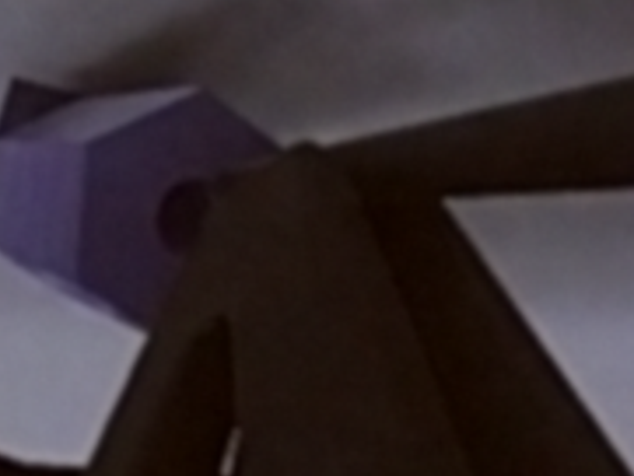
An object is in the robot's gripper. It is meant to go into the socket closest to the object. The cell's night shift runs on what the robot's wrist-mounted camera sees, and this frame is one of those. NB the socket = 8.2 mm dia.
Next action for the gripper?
Swing the object's tail end 6 degrees toward the bottom of the picture, pivoting on its leading end. Move the object 3.3 mm toward the bottom of the picture and 2.4 mm toward the viewer. Then guide it straight in.

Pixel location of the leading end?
(222, 189)

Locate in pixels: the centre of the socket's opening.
(194, 218)

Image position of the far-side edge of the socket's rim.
(232, 223)

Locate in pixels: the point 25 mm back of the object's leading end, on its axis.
(345, 172)

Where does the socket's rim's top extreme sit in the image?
(201, 177)

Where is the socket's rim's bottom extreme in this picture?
(188, 259)

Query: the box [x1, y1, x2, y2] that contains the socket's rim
[155, 177, 232, 259]

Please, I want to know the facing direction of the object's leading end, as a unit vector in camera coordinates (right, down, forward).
[-0.50, 0.12, 0.86]

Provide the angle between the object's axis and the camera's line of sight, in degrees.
23 degrees

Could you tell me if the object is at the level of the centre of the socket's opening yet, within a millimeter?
yes

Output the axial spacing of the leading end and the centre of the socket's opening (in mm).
0.4 mm

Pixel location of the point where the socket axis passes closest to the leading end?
(196, 218)

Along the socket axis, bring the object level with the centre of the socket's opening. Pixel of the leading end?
(221, 189)

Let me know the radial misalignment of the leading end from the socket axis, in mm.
4.1 mm
